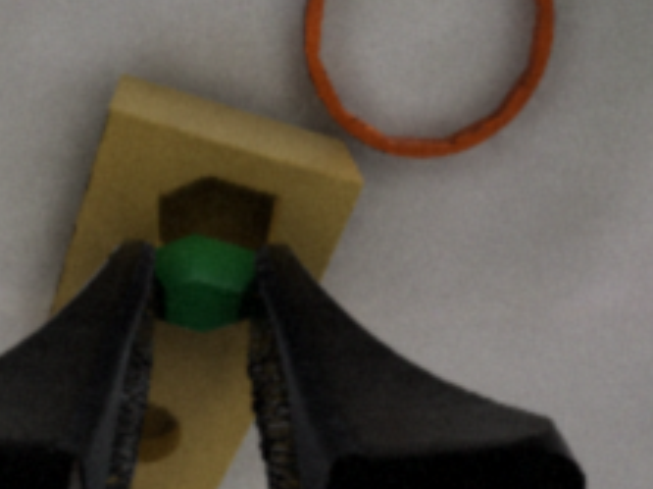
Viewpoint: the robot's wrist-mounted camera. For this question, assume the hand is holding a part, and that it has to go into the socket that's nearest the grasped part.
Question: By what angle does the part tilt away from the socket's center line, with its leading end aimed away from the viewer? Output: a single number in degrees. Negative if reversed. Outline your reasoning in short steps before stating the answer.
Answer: If it were straight, the part would be seen about 31° from end-on
It's seen about 30° from end-on
Its tail end leans 31 - 30 = 1° toward the viewer, so its leading end points away from the viewer
=> 1

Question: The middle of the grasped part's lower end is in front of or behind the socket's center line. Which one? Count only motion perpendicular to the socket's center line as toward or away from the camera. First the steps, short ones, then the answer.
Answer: Leading end at (201, 267), socket at (215, 230)
Gap along the axis ≈ 3.7 mm
Pushed straight in, it lands at (201, 257)
Its miss has a component of 27.1 px away from the viewer
Scale that way ≈ 4.83 px/mm
Offset = 27.1 / 4.83 = 5.6 mm
=> behind

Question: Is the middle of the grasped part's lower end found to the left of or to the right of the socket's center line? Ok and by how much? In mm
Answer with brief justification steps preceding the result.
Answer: Leading end at (201, 267), socket at (215, 230)
Gap along the axis ≈ 3.7 mm
Pushed straight in, it lands at (201, 257)
Its miss has a component of 13.8 px to the left
Scale that way ≈ 5.58 px/mm
Offset = 13.8 / 5.58 = 2.5 mm
=> 2.5 mm left
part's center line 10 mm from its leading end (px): (201, 297)
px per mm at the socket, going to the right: 5.6
